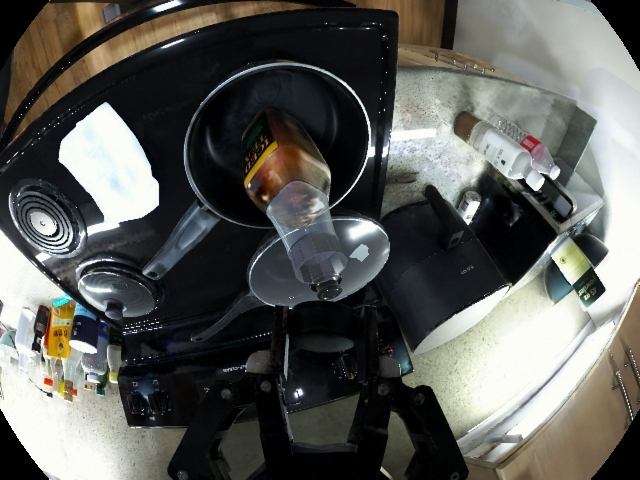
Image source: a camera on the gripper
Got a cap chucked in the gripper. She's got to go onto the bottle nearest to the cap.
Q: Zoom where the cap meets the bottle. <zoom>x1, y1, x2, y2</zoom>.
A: <zoom>240, 210, 390, 360</zoom>
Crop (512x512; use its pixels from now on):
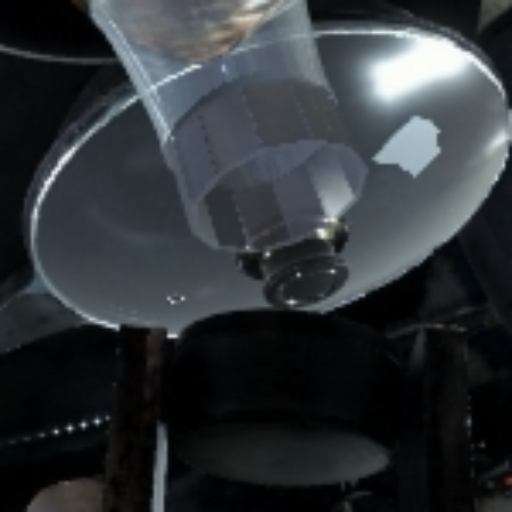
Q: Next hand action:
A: Swing the cap's tail end 19° to the right and 5° further from the camera, pivoting on its leading end. Move the cap 7 mm to the right and 5 mm nearer to the camera. Then push it straight on.
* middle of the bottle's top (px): (279, 200)
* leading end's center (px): (290, 353)
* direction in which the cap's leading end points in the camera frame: [0.05, -0.75, 0.66]
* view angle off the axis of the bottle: 58°
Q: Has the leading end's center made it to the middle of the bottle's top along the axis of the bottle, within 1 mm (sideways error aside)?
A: no
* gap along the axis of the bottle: 27 mm
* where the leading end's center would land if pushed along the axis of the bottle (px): (246, 226)
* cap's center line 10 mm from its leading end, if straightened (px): (308, 404)
